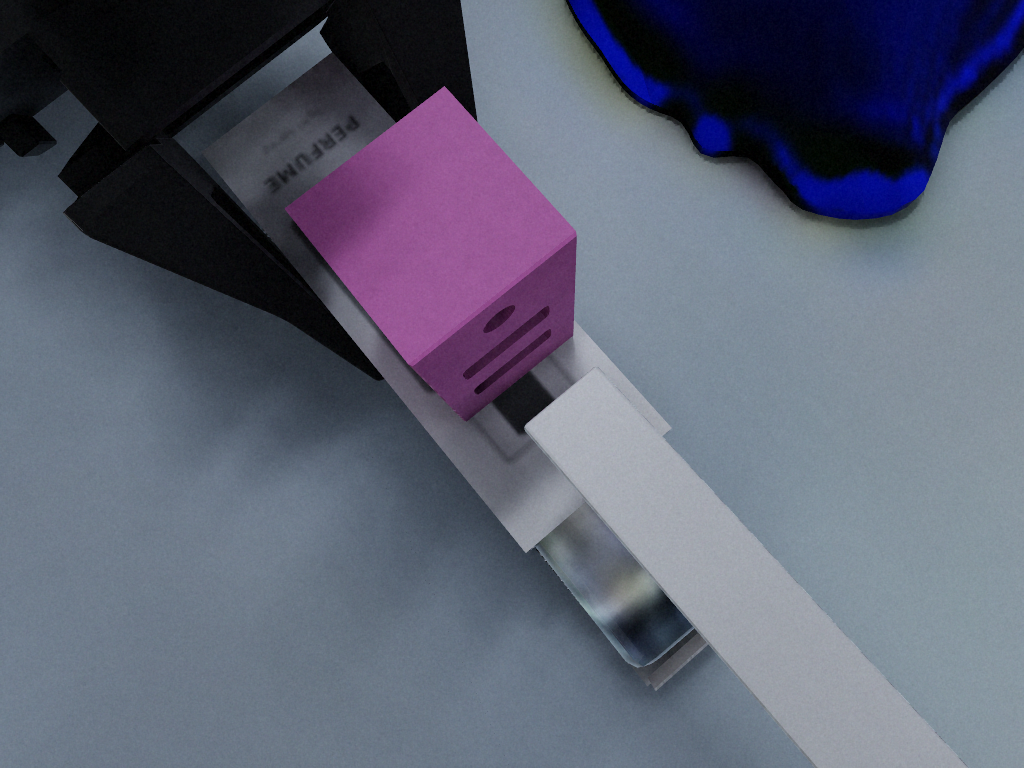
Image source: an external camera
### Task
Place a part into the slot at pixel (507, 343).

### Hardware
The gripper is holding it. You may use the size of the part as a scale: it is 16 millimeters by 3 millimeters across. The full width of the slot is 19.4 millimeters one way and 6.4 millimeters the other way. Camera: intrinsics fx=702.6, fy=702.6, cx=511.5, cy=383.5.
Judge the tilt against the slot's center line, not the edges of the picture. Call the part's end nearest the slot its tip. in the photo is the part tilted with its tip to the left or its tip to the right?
left
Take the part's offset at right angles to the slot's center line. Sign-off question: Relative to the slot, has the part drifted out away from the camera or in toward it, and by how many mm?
In toward the camera, 5 mm
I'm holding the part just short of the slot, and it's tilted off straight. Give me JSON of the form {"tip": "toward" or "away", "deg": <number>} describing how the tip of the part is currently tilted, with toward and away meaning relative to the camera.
{"tip": "away", "deg": 4}
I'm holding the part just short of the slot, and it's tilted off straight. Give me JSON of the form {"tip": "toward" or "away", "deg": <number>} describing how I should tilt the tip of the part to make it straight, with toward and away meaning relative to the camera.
{"tip": "toward", "deg": 4}
